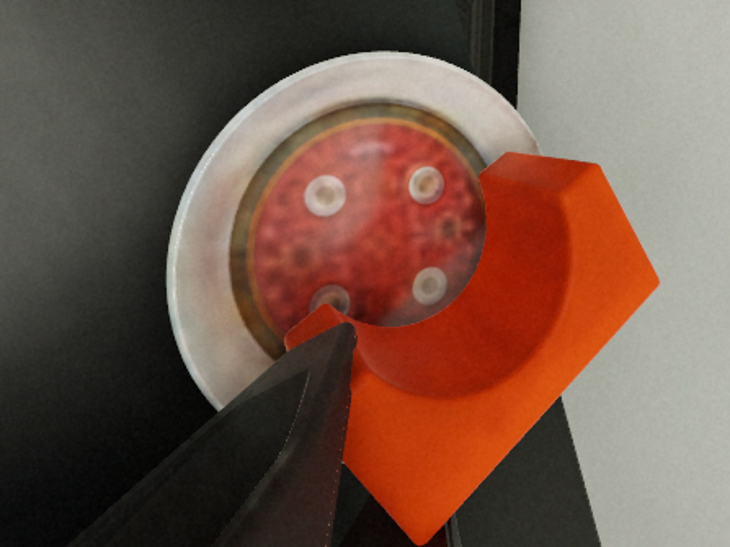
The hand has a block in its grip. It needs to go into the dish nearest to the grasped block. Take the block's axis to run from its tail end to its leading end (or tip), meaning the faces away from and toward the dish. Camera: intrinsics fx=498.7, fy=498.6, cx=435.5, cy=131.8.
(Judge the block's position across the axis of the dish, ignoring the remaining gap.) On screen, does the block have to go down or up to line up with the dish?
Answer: Up
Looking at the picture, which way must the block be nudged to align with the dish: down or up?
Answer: Up
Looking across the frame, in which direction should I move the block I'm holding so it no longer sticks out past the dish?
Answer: To the left.
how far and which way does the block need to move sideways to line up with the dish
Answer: 8.5 mm left
